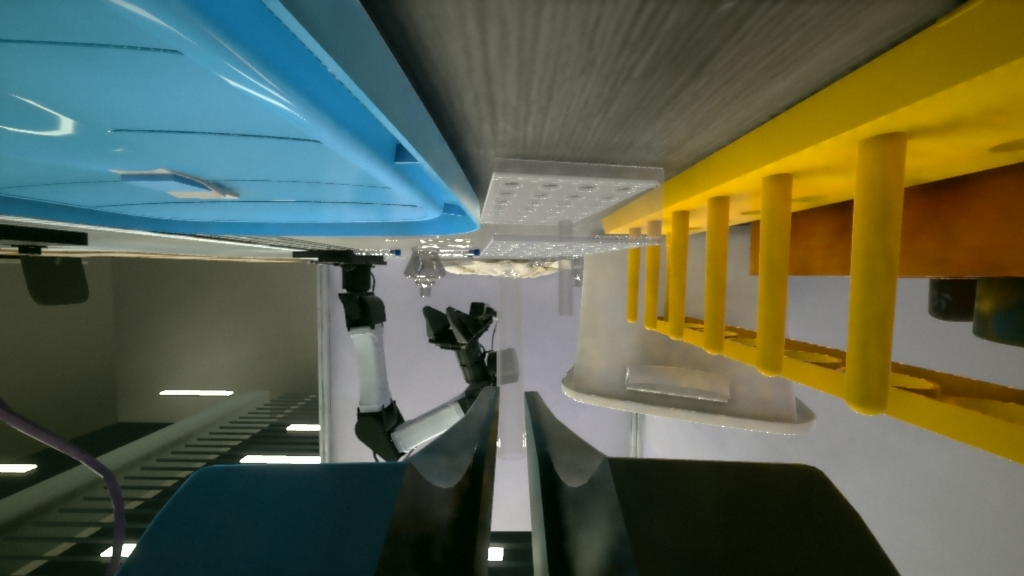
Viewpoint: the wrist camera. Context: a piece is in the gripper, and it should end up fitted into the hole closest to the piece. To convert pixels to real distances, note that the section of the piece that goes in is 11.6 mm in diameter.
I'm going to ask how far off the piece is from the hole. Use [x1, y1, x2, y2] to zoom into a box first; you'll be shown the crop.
[430, 200, 610, 380]
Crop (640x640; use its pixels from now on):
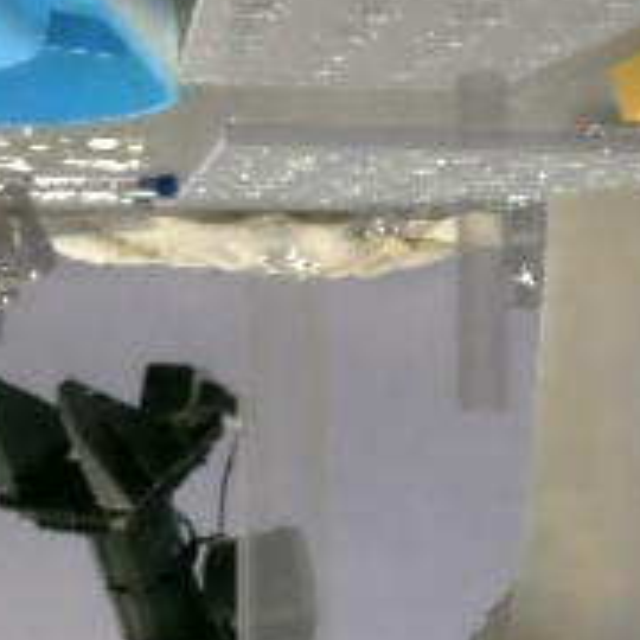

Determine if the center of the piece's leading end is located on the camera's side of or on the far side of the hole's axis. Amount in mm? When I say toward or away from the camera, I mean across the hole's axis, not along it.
Can't tell exactly from this view: probably between 12.0 mm to the camera's side and 9.0 mm to the far side. A closer look or another angle would help.

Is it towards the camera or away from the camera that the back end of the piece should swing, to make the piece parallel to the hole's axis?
away

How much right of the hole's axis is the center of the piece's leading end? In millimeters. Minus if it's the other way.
-0.1

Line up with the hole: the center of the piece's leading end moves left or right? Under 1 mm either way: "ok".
ok

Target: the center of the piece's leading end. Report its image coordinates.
(285, 248)

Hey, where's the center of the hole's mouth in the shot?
(287, 157)

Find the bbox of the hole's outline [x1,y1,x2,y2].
[236, 152, 339, 161]

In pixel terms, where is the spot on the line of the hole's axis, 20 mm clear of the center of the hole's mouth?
(286, 308)

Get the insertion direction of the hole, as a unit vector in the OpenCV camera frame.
[0.01, -1.00, -0.04]

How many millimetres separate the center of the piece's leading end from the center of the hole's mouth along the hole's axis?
12.1 mm

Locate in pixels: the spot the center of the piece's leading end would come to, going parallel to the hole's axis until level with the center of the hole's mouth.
(286, 152)

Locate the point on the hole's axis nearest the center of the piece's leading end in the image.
(286, 248)
